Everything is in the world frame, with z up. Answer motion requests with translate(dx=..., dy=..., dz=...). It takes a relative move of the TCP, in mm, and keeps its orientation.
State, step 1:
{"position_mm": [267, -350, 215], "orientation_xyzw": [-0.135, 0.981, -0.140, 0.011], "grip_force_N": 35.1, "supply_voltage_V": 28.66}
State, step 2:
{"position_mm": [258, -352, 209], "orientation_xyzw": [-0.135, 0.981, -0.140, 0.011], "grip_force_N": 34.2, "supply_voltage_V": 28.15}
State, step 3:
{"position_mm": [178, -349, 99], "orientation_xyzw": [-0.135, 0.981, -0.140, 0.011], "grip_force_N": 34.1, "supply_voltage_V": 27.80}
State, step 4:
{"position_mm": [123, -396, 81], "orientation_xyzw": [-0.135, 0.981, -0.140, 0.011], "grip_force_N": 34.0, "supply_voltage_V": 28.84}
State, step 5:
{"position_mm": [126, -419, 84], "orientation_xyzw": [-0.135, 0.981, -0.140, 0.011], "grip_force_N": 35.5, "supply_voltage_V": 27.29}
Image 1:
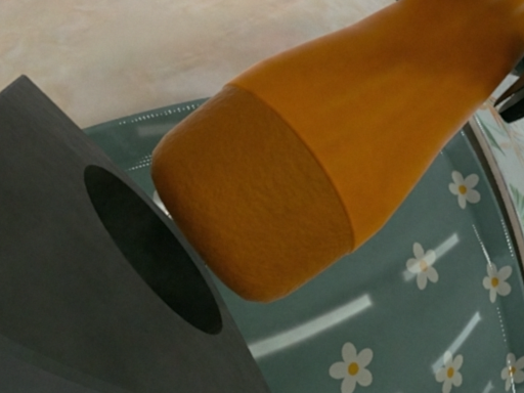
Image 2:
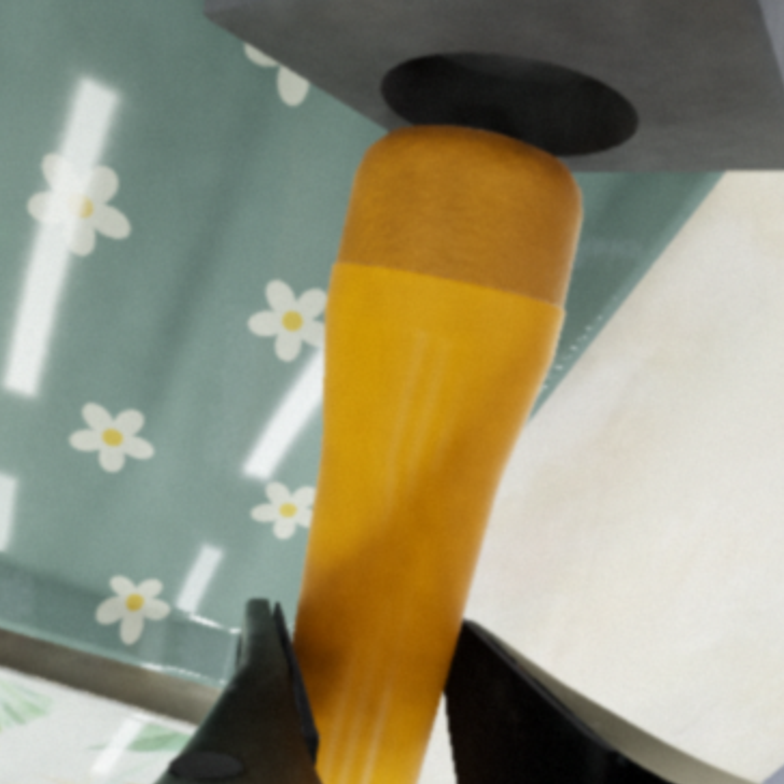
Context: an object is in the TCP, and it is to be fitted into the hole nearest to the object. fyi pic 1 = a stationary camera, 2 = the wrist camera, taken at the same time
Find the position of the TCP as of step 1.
[267, -350, 215]
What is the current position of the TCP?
[126, -419, 84]
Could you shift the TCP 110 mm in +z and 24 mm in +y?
translate(dx=0, dy=24, dz=110)
